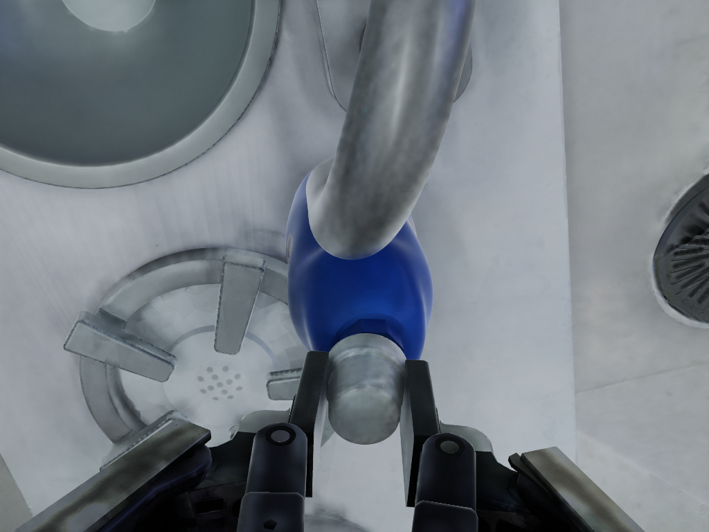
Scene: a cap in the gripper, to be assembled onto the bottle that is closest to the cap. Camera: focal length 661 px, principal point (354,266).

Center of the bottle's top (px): (372,358)
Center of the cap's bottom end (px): (366,368)
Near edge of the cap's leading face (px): (360,332)
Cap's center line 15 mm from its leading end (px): (365,398)
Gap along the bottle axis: 5.3 mm
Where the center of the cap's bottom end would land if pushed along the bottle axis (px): (364,359)

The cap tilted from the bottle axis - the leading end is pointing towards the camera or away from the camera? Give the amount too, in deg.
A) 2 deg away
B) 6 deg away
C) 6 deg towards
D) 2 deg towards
A

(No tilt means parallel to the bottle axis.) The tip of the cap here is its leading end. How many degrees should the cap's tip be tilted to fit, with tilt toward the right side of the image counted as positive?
-6°

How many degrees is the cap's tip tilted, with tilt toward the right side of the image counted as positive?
6°
